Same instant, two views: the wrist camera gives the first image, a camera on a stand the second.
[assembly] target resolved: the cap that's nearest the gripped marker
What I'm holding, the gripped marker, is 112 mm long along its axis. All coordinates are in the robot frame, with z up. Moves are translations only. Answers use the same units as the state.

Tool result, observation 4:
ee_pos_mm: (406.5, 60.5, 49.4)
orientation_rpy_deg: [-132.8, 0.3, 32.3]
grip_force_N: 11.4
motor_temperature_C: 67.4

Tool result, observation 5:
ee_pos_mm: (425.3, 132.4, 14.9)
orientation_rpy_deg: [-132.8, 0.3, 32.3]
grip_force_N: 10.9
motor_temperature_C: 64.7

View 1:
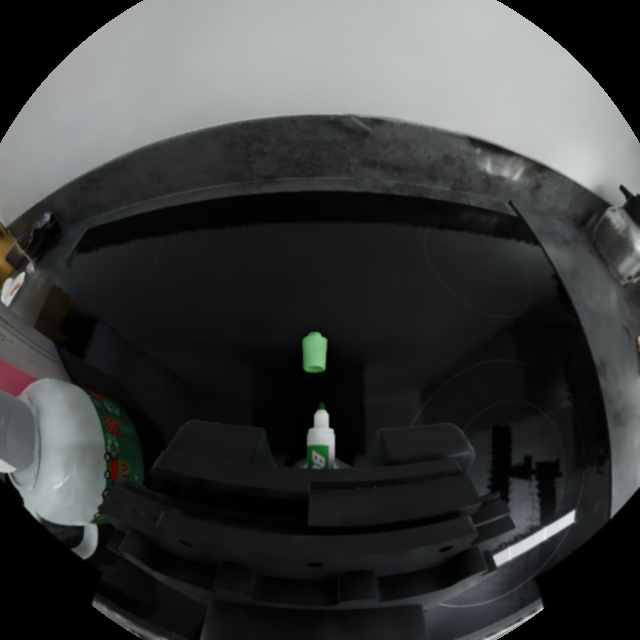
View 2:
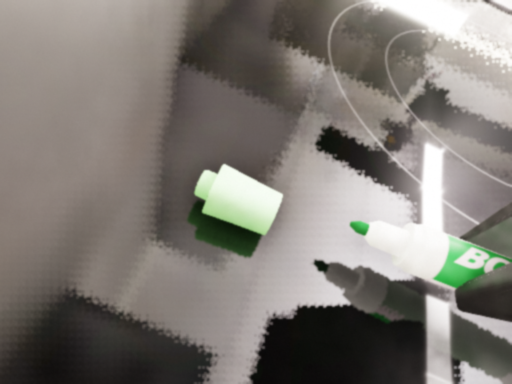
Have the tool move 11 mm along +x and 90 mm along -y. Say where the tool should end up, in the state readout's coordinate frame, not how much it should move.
(436.3, 42.4, 14.9)
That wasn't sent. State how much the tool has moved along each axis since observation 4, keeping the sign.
(18.8, 71.9, -34.5)
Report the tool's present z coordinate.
14.9 mm
